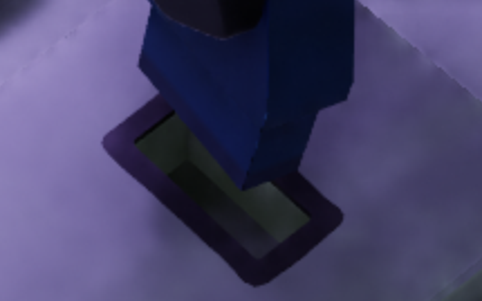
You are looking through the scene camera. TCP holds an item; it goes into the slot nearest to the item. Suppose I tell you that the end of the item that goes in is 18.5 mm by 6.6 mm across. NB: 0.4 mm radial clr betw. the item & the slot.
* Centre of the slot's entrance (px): (220, 178)
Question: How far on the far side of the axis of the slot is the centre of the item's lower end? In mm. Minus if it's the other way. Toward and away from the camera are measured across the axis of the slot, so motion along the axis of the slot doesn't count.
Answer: 1
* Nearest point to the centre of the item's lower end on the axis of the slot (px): (220, 124)
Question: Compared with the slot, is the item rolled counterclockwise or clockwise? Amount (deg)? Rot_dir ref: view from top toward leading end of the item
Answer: Clockwise, 9°
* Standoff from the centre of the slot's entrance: 9 mm
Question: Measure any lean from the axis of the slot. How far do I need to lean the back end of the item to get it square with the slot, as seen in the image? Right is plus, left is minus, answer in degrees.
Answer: -13°
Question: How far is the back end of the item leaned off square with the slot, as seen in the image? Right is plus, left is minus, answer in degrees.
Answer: 13°
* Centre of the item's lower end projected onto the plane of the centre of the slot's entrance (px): (217, 171)
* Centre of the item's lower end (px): (216, 116)
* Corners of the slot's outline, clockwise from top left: (130, 142), (185, 99), (315, 216), (257, 261)
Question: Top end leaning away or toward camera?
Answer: away
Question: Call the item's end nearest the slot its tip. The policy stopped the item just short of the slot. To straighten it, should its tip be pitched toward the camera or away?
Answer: Its tip should be pitched away from the camera.
